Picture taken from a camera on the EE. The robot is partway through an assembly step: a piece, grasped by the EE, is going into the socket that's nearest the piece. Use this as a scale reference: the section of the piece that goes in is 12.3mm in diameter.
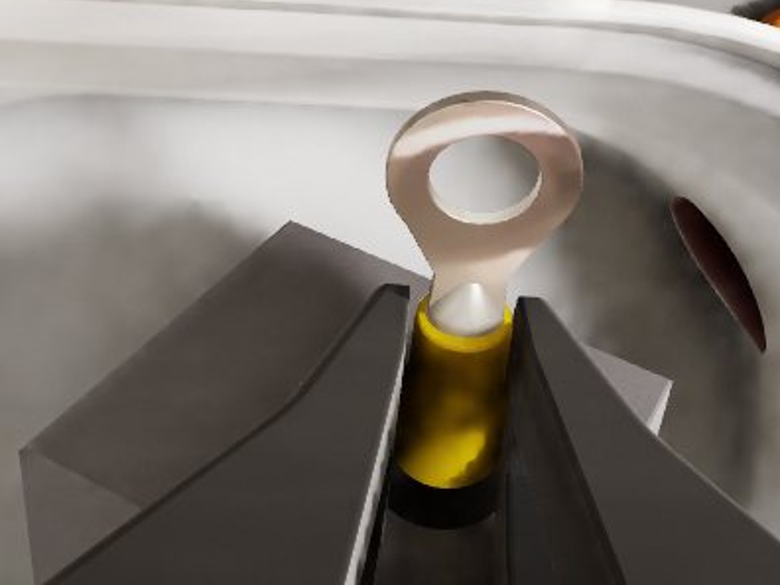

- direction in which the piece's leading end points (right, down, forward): [-0.14, 0.80, 0.58]
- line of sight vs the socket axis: 42°

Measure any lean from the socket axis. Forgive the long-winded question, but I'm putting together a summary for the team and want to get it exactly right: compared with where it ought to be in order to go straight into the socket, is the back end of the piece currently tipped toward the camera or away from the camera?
Toward

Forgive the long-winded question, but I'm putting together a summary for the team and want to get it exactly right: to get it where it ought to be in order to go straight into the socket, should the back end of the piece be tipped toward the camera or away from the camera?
Away
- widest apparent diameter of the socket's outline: 137 px
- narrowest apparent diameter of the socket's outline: 107 px
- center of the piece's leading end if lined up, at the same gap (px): (449, 422)
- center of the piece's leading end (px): (446, 440)

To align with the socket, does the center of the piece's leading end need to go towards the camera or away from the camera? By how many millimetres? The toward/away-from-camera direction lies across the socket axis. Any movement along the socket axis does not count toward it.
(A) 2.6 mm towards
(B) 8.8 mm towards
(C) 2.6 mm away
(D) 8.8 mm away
C

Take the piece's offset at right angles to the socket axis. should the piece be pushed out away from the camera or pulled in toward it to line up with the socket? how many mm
pushed out away from the camera, 2.6 mm
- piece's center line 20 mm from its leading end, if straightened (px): (468, 295)
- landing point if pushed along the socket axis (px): (439, 491)
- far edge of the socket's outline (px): (449, 421)
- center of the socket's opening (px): (441, 472)
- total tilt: 5°
